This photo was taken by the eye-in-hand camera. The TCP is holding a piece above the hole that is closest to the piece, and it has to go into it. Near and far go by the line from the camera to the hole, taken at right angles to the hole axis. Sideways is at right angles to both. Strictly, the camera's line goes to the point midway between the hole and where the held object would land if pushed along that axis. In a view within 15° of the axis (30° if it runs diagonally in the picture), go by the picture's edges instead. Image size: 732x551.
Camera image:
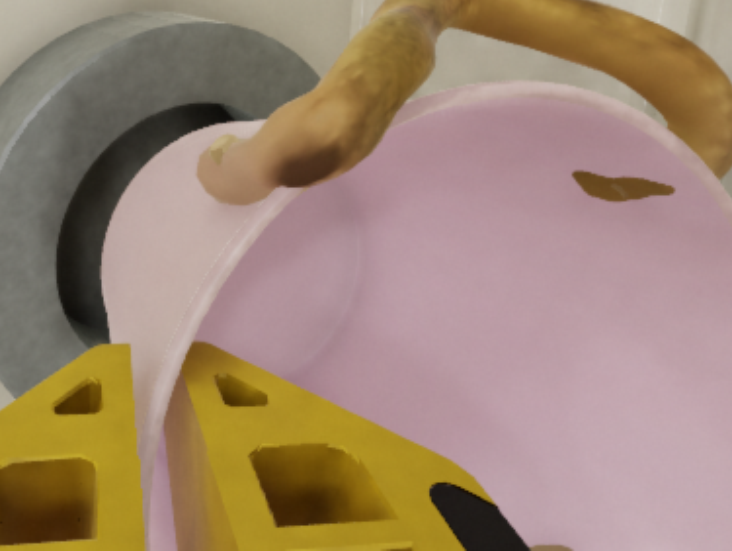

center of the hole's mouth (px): (189, 240)
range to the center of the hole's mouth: 20.5 cm
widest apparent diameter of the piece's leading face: 280 px
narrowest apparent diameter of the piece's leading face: 250 px
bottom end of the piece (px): (236, 259)
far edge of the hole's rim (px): (273, 301)
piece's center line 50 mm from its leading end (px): (340, 339)
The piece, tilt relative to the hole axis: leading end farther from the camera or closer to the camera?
farther
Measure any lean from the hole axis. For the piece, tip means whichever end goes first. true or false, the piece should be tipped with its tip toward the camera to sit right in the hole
true
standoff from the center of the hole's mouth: 20.0 mm
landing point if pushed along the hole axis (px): (195, 230)
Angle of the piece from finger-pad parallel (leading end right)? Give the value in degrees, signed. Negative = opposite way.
-9
